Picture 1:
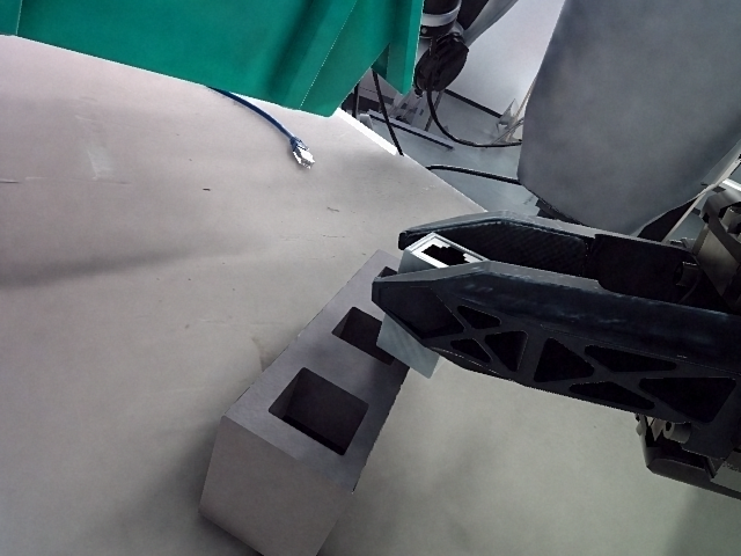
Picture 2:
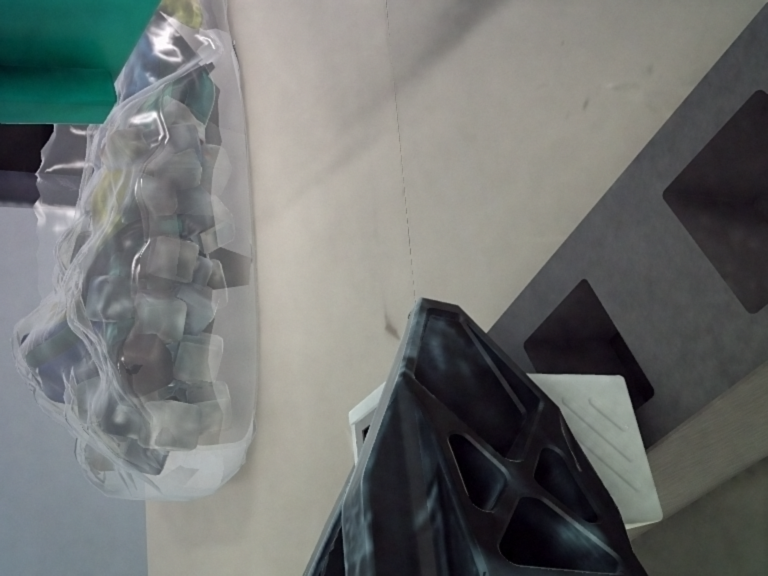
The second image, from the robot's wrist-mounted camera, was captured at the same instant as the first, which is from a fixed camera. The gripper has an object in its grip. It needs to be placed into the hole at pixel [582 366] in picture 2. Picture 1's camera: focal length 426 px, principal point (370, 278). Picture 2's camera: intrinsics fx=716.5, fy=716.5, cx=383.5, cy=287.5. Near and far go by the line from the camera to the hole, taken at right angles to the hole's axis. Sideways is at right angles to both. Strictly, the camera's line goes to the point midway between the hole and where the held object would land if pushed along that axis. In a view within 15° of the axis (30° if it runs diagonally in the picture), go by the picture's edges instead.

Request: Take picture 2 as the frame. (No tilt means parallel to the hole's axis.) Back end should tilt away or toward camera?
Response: toward
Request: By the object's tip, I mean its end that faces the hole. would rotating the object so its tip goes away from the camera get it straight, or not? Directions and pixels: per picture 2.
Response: yes
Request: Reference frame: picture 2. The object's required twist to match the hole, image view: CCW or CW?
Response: CCW
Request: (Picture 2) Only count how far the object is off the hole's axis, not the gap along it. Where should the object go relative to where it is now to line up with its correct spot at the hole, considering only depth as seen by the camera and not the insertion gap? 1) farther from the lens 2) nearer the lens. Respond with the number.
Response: 1
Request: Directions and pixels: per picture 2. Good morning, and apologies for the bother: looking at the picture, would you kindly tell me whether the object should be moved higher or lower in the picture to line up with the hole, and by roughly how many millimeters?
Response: Higher, by 13.6 mm
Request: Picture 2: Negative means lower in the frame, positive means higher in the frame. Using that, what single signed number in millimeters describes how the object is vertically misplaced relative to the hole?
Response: -13.6 mm
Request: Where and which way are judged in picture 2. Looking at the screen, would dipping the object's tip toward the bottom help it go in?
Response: No
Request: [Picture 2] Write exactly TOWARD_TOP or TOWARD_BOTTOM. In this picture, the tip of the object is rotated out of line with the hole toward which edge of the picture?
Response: TOWARD_BOTTOM
